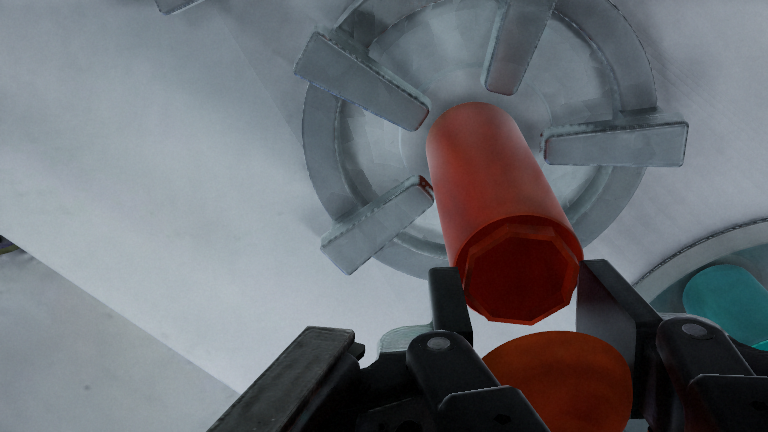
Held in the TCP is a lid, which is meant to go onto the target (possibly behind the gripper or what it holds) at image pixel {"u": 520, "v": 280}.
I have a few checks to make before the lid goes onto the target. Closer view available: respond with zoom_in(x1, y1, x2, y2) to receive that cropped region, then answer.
zoom_in(390, 122, 700, 432)
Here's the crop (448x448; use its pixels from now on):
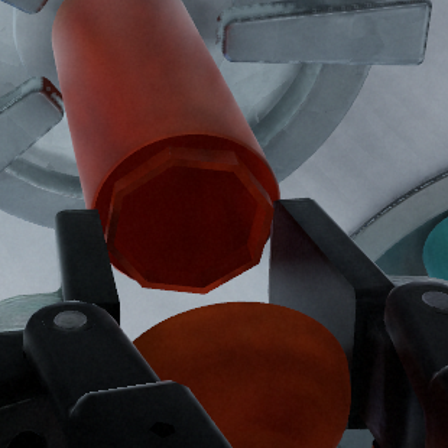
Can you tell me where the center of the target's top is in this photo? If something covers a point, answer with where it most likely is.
[189, 228]
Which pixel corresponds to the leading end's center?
[224, 390]
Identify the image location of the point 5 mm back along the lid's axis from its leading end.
[231, 417]
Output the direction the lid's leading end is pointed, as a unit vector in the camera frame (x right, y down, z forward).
[0.00, -0.53, 0.85]
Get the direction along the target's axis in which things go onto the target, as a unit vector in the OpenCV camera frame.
[0.05, -0.48, 0.87]
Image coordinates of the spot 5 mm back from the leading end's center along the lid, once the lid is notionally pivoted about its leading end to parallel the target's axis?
[230, 415]
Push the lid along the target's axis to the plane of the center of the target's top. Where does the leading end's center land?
[191, 249]
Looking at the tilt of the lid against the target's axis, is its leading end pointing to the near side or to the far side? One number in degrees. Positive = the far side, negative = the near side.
-4
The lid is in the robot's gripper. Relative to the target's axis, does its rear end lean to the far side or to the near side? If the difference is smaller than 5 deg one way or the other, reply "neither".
neither
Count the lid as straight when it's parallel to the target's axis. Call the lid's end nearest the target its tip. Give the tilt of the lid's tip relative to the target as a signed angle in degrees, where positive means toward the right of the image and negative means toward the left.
-2°
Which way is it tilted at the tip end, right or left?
left
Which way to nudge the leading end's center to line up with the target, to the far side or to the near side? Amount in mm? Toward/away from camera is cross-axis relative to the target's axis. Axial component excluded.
Near side, 4 mm
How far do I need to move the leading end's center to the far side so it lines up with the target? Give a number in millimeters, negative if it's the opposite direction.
-4
